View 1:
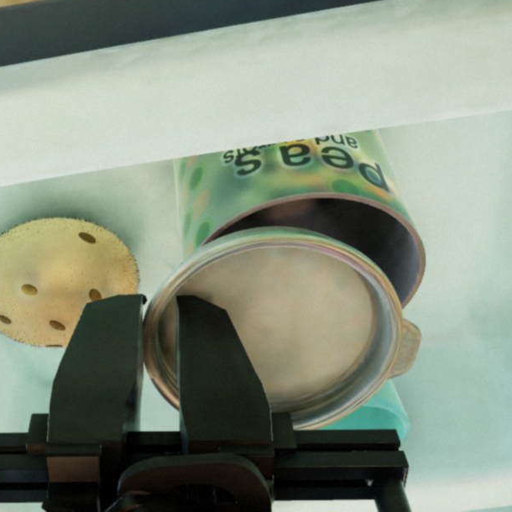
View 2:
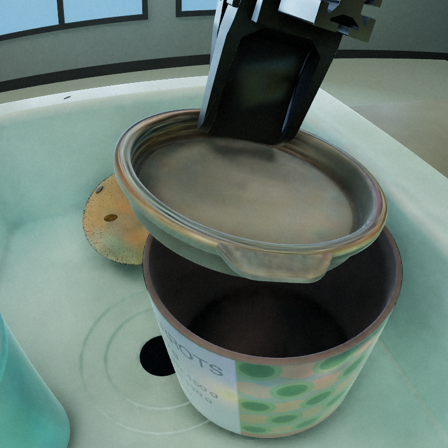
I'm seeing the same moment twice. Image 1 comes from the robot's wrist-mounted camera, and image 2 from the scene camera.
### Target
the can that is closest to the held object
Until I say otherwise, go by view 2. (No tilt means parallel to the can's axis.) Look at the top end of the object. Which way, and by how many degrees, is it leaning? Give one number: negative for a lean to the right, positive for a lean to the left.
-11°
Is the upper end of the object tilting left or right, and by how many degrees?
Right, 11 degrees
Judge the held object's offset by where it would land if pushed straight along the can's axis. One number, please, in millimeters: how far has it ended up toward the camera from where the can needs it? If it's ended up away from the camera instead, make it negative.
-9.2 mm
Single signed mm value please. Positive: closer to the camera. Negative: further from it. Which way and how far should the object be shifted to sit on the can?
9.2
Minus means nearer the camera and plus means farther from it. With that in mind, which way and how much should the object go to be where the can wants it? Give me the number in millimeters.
-9.2 mm
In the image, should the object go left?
No
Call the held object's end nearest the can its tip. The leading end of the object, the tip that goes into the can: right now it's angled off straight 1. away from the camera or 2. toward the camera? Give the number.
2
